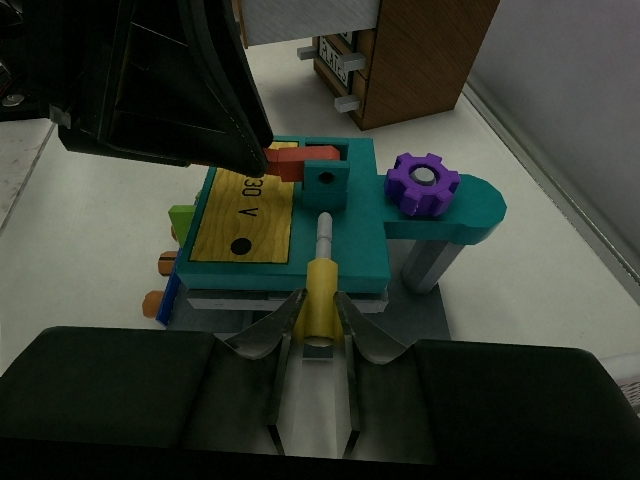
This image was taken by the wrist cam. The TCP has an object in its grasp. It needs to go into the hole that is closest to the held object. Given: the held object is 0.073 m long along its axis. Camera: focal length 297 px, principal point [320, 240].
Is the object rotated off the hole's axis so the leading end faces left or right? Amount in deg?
right, 1.1°
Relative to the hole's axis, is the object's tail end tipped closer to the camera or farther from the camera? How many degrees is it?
closer, 1.1°
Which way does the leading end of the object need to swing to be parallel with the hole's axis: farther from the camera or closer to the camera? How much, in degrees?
closer, 1.1°
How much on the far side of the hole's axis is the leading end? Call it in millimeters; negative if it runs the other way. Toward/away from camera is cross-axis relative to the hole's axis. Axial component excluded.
2.1
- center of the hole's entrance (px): [326, 179]
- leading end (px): [325, 214]
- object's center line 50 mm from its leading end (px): [321, 294]
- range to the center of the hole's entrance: 19.0 cm
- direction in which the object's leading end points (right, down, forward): [0.05, -0.82, 0.58]
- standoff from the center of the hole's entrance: 26.5 mm
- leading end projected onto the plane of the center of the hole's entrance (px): [326, 181]
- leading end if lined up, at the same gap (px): [325, 212]
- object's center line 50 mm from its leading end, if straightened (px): [323, 295]
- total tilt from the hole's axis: 1.6°
